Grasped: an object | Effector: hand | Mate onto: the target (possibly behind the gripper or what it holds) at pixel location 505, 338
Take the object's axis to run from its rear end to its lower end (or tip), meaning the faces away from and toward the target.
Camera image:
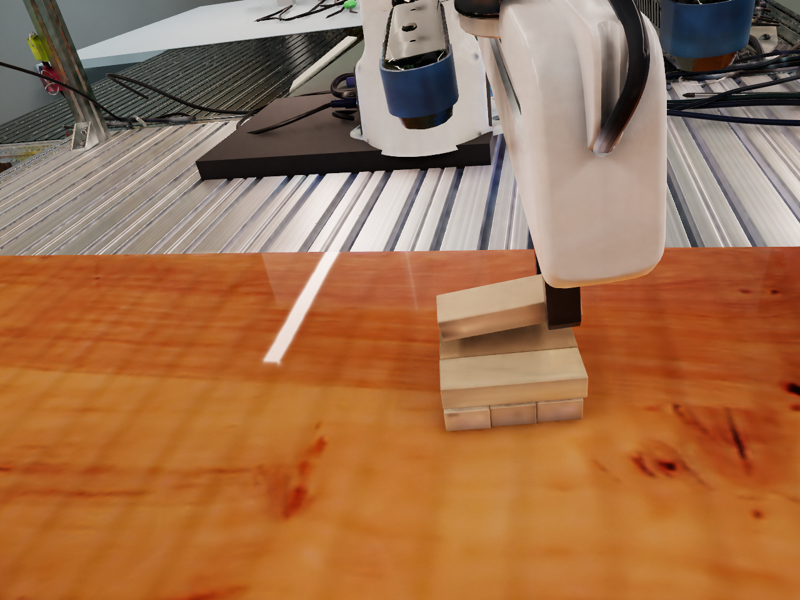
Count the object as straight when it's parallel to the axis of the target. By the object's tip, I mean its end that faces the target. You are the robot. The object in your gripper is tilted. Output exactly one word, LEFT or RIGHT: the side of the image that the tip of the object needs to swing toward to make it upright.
LEFT
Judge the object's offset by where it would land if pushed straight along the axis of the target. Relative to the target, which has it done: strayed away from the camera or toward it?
away
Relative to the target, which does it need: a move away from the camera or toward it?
toward
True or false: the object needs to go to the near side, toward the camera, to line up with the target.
True
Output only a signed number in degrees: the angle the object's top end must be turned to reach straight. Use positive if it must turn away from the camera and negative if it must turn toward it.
4.4
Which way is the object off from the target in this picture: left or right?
right
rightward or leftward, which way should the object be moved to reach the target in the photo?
leftward
